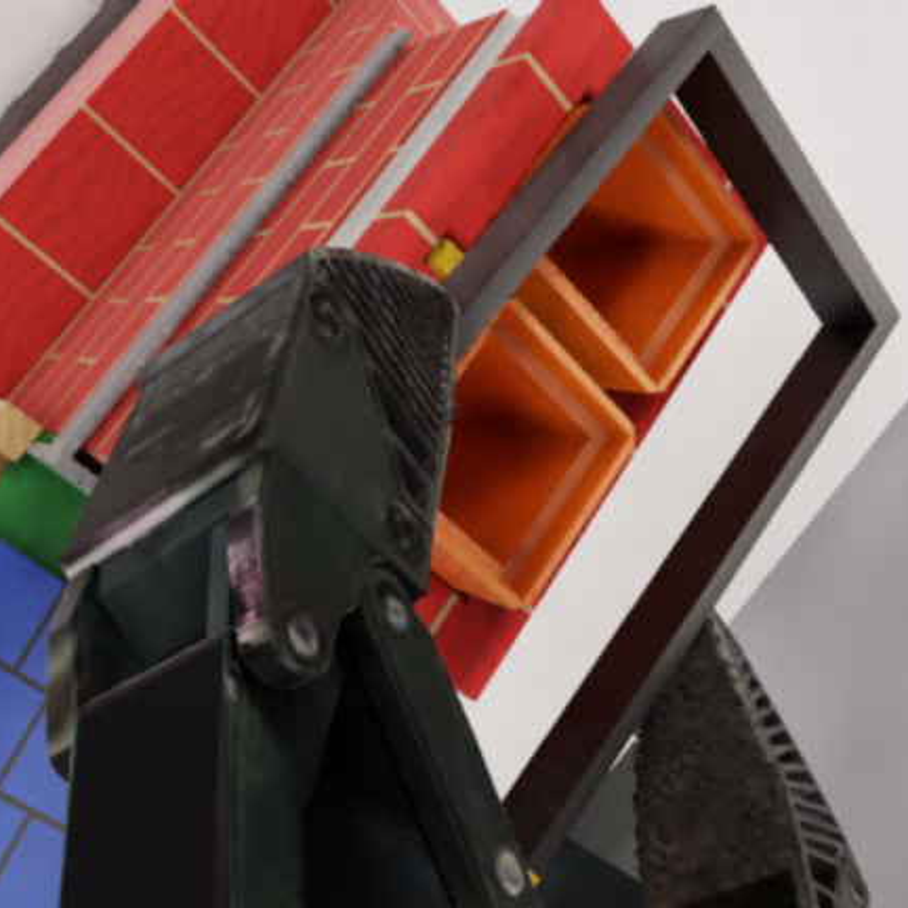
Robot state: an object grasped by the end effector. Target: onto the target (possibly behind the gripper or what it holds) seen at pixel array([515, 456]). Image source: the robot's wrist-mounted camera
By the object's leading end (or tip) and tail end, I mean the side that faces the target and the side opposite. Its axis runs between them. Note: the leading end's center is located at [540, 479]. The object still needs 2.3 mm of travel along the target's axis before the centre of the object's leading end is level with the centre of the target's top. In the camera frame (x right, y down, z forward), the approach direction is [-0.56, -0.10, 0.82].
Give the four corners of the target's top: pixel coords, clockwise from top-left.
[505, 282], [645, 433], [524, 622], [361, 482]
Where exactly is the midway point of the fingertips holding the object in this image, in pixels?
[555, 420]
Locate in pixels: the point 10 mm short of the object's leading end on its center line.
[575, 485]
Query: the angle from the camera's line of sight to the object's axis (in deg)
37°
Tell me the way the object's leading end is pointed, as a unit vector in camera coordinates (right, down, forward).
[-0.57, -0.08, 0.82]
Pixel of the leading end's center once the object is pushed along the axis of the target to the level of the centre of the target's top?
[532, 478]
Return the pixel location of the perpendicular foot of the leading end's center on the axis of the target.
[522, 457]
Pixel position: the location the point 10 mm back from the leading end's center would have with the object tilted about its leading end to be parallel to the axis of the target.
[575, 486]
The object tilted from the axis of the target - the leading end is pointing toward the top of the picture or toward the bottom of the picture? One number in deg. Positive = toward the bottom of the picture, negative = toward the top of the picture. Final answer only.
1
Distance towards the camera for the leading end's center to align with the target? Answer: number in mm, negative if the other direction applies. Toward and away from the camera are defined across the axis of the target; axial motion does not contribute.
4.5
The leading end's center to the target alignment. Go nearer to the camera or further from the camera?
nearer
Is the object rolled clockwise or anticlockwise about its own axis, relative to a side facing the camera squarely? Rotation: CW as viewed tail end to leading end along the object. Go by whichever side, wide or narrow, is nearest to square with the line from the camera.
clockwise
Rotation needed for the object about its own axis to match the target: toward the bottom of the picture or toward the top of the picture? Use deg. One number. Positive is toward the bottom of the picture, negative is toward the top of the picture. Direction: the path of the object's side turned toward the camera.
4
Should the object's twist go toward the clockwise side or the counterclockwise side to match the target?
counterclockwise
